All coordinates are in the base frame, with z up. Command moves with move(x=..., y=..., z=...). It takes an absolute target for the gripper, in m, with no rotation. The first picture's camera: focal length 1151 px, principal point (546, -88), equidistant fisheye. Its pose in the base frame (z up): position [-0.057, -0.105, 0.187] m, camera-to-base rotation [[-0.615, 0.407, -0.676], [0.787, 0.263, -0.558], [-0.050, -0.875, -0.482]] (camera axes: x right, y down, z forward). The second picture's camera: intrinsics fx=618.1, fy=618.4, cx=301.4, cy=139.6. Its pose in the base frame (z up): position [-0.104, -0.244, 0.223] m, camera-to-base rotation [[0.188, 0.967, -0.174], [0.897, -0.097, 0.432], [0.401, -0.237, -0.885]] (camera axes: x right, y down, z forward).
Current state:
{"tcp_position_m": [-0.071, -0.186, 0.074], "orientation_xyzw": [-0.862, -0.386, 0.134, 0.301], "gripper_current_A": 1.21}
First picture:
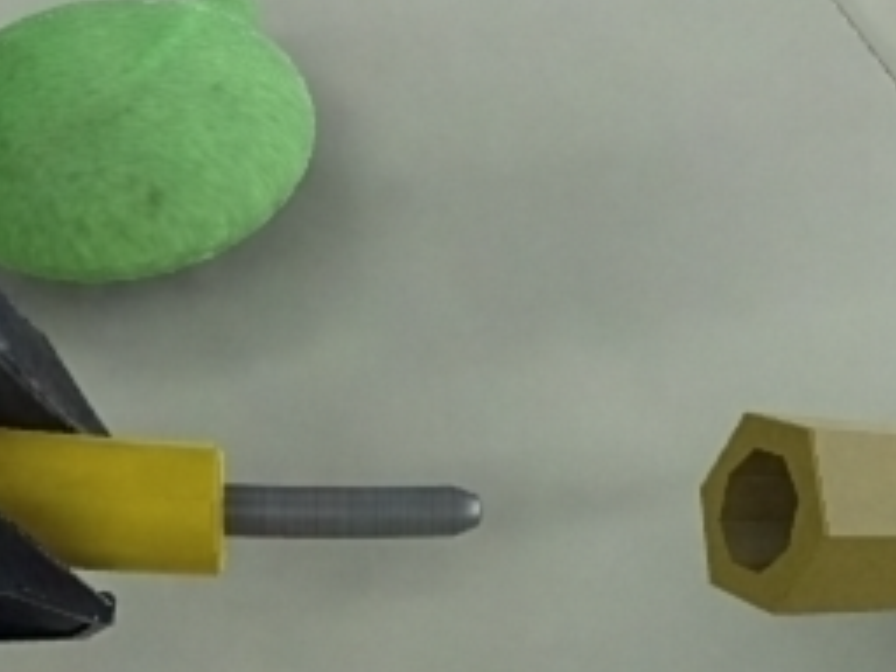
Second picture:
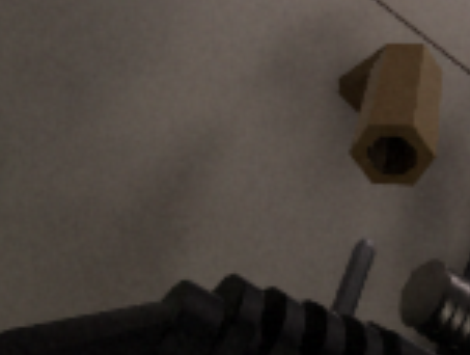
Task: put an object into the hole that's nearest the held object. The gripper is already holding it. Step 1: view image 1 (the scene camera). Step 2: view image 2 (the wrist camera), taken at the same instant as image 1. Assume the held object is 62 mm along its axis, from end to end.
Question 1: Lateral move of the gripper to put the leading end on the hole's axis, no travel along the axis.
move(x=-0.073, y=-0.185, z=0.078)

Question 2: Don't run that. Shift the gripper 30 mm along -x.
move(x=-0.101, y=-0.186, z=0.074)

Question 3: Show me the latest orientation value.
[-0.862, -0.386, 0.134, 0.301]
